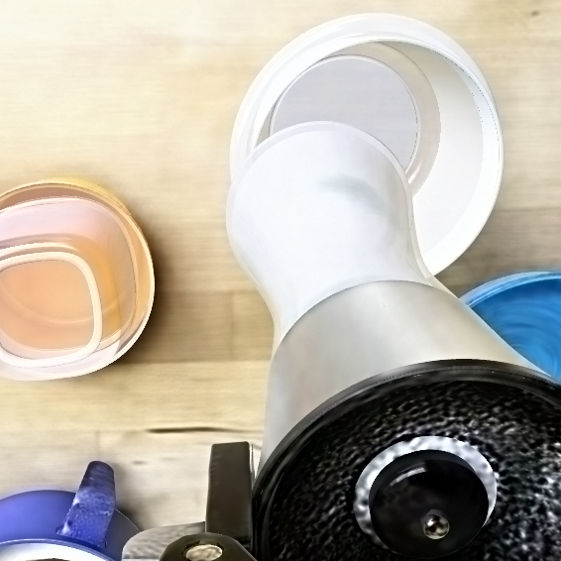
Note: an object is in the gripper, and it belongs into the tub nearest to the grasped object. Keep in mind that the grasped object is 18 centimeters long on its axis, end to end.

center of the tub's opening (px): [377, 173]
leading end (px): [318, 215]
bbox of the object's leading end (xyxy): [225, 121, 411, 301]
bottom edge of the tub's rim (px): [369, 291]
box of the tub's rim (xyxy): [253, 40, 499, 291]
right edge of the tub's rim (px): [501, 172]
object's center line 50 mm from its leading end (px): [337, 265]
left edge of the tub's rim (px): [251, 175]
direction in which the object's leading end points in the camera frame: [-0.02, -0.43, 0.90]
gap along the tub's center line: 3 mm
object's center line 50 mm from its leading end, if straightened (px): [342, 263]
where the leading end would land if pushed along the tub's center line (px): [316, 212]
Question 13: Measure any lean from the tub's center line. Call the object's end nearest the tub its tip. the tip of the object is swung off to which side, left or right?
right
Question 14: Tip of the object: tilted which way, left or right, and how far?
2° to the right
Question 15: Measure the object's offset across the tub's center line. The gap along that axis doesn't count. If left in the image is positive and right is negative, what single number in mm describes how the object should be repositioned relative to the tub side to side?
-20 mm
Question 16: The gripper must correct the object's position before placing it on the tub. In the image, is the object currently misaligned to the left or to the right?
To the left
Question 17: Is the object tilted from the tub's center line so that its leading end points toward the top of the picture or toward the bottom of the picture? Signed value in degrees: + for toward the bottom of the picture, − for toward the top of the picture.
-1
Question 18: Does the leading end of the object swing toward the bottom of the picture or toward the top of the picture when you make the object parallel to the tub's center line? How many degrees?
down, 1 degree
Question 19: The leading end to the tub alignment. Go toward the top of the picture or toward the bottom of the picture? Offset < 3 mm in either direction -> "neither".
up
